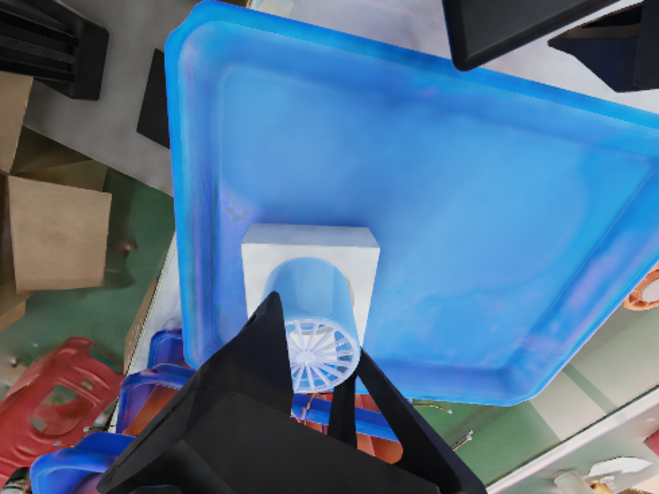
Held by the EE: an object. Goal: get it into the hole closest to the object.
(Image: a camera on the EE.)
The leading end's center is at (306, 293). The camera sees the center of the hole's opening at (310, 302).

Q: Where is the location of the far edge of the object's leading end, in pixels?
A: (306, 325)
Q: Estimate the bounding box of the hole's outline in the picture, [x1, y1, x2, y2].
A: [265, 263, 354, 335]
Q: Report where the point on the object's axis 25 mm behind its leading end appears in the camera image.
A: (306, 318)
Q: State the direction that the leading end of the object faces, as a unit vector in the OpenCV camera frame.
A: [-0.04, -0.48, 0.88]
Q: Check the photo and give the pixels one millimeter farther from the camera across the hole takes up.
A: 1.2
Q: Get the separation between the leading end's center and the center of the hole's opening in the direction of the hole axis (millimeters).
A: 1.9
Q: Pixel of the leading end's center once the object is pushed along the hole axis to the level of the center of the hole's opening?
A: (306, 292)
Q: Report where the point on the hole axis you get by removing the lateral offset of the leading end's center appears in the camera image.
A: (310, 303)
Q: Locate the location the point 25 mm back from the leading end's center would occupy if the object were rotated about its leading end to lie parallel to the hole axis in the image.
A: (306, 318)
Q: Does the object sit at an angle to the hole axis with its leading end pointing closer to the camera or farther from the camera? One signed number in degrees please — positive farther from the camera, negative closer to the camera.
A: 0
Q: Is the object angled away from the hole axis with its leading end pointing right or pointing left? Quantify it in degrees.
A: 0 degrees
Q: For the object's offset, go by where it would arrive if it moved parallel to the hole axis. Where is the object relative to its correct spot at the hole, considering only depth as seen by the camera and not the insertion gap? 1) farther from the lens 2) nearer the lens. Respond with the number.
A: 2
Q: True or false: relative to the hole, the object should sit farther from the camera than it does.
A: True
